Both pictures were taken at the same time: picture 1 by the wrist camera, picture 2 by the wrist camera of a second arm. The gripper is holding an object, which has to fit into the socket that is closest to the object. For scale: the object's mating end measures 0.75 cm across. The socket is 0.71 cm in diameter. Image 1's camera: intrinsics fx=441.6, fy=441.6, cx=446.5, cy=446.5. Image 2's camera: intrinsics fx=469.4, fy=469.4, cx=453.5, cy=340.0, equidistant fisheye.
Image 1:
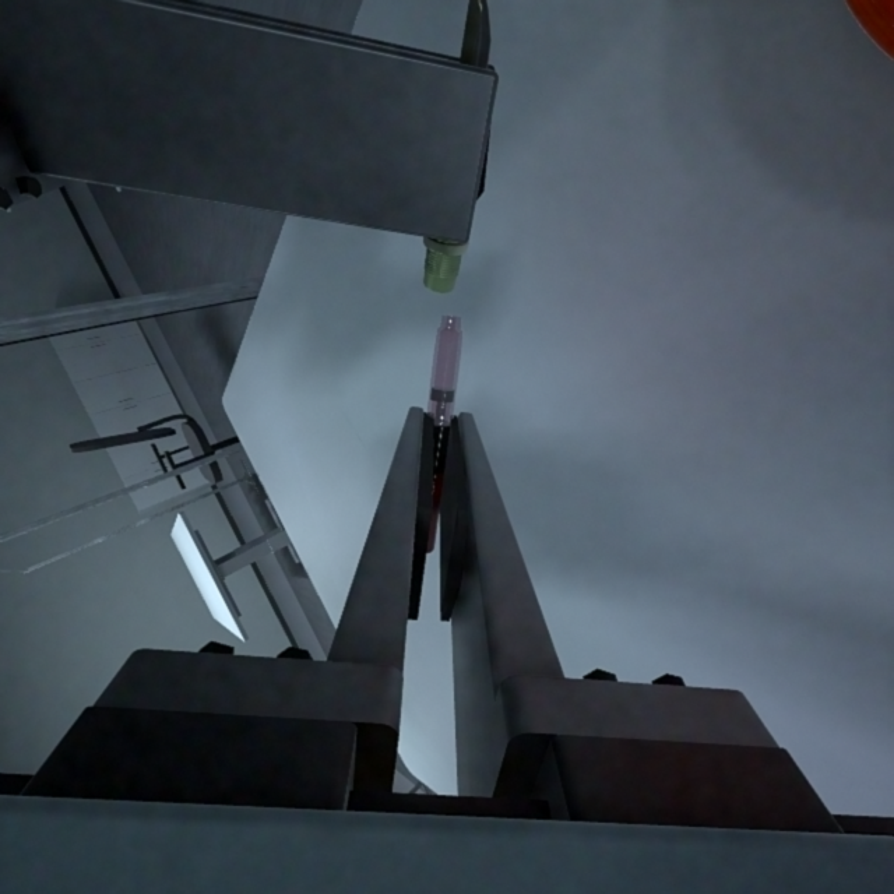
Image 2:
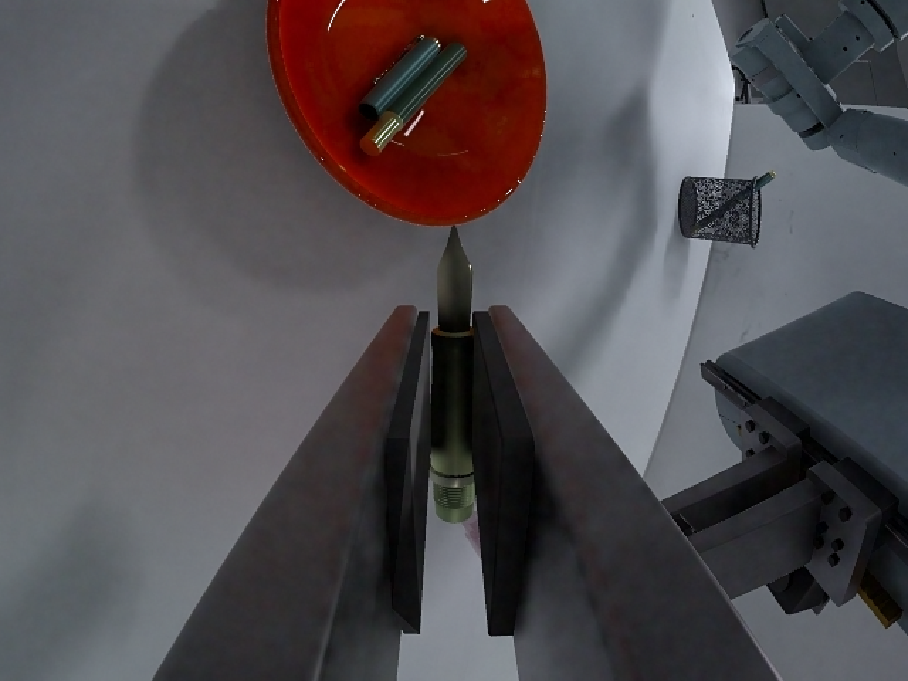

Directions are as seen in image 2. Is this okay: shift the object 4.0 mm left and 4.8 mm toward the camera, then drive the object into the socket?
Not yet. Tilt the object's rear end 26° left and 4° toward the camera, pivoting on its leading end. Then make that move, and slide it straight in.
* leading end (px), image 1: x=451, y=315
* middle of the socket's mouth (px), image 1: x=438, y=286
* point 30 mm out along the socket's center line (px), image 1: x=423, y=378
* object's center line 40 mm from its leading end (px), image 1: x=435, y=456
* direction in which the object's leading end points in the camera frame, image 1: [0.12, -0.95, -0.29]
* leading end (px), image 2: x=471, y=519
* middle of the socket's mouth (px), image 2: x=454, y=512
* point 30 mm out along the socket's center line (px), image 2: x=454, y=602
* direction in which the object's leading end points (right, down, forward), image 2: [-0.44, -0.84, -0.30]
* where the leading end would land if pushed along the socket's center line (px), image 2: x=472, y=499
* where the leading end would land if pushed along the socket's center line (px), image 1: x=455, y=296
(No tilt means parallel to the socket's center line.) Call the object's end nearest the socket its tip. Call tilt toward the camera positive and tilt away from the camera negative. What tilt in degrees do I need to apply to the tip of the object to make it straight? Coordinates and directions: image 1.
+26°
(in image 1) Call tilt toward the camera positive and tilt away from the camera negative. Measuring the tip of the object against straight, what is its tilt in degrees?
-26°
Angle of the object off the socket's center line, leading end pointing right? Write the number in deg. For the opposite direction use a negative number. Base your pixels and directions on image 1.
-4
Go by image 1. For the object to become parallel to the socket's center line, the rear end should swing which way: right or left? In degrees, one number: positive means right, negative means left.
-4
